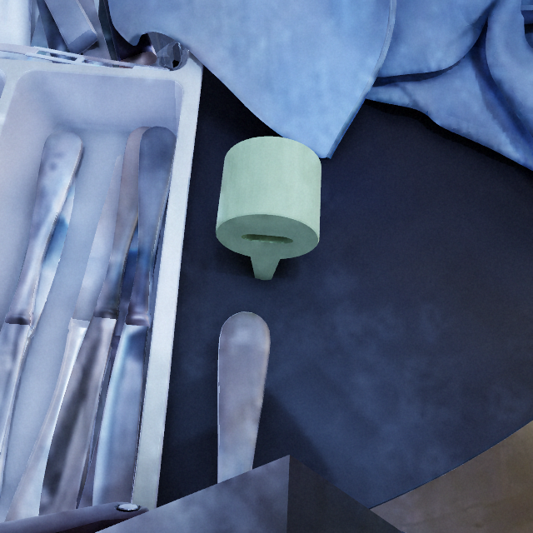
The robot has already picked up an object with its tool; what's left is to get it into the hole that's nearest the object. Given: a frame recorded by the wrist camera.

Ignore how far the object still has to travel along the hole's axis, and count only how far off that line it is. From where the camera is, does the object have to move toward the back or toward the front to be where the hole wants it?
front

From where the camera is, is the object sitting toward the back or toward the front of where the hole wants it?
back

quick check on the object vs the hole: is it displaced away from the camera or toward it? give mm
away from the camera, 5.4 mm

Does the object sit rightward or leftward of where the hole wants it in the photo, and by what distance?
Leftward, 6.0 mm

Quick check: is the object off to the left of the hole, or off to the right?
It's off to the left.

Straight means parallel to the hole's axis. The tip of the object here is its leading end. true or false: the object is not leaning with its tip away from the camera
false

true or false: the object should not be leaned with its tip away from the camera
true

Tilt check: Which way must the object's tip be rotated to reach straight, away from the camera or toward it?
The tip must be rotated 6° toward the camera.
